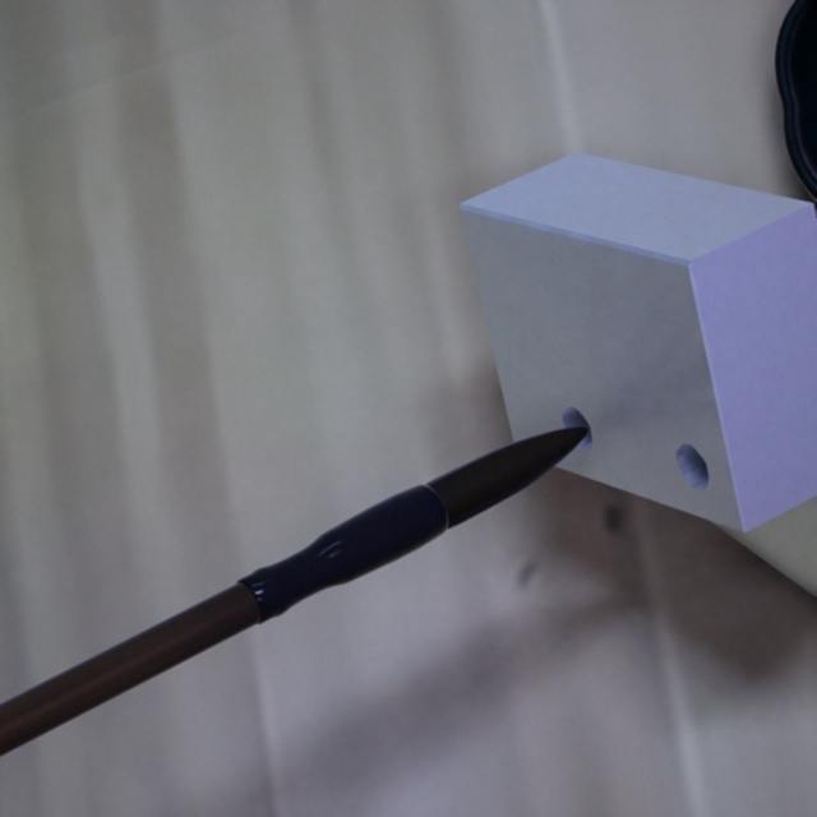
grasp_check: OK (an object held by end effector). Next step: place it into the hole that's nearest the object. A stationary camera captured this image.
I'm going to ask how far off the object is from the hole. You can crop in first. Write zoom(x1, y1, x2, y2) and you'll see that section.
zoom(400, 320, 650, 570)
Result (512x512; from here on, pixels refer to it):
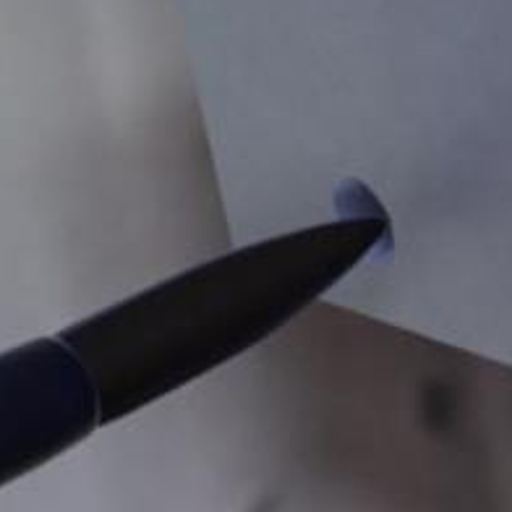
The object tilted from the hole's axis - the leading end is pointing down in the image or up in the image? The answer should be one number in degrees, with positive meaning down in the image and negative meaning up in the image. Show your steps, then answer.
Leading end at x=389, y=219
30 mm back along its center line: x=115, y=359
If it were straight, that would be at x=112, y=355
The difference has a component of 5.2 px down in the image
At about 11.87 px/mm, that's 5.2 / 11.87 = 0.4 mm
Its rear end leans asin(0.4 / 30) = 1° that way, so its leading end points up in the image
So: -1
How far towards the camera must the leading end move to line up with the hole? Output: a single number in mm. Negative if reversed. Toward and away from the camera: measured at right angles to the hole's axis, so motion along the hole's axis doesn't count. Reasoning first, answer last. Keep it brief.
Leading end at x=389, y=219, hole at x=364, y=221
Gap along the axis ≈ 1.4 mm
Pushed straight in, it lands at x=402, y=213
Its miss has a component of 37.7 px towards the camera
Scale that way ≈ 5.73 px/mm
Offset = 37.7 / 5.73 = 6.6 mm
So: -6.6
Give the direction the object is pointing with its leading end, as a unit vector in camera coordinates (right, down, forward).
[0.79, -0.39, 0.46]
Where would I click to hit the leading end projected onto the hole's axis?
x=351, y=227
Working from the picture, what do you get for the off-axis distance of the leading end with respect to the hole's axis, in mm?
6.6 mm
